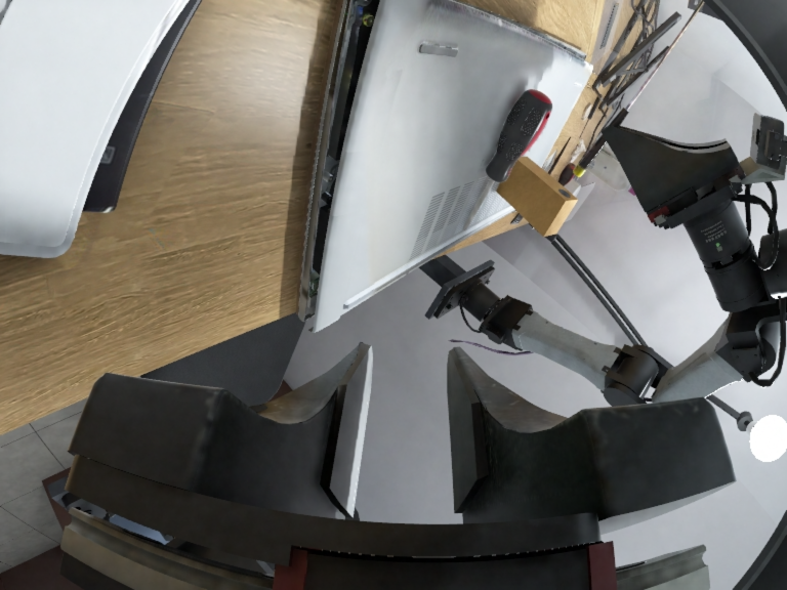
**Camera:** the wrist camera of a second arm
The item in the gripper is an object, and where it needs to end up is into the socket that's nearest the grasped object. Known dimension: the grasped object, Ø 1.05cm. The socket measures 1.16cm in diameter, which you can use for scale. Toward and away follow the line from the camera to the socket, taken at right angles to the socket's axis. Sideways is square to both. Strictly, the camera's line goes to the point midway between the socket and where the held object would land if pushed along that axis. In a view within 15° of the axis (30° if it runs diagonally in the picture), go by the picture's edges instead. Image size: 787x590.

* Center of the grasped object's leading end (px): (576, 174)
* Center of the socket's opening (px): (564, 193)
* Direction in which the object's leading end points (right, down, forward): [-0.30, 0.52, 0.80]
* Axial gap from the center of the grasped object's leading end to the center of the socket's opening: 23.6 mm
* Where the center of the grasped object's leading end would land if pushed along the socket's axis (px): (565, 192)
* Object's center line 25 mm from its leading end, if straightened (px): (588, 153)
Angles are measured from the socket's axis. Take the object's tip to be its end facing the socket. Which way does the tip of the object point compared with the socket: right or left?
Left
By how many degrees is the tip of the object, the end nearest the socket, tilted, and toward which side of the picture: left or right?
7° to the left
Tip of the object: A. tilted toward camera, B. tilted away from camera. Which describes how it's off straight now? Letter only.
B
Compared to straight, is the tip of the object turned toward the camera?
No
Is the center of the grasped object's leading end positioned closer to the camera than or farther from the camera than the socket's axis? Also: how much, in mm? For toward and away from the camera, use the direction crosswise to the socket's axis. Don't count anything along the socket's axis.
Unclear from this view: somewhere between 2.0 mm closer and 12.0 mm farther. I'd look again from closer, or from another side.
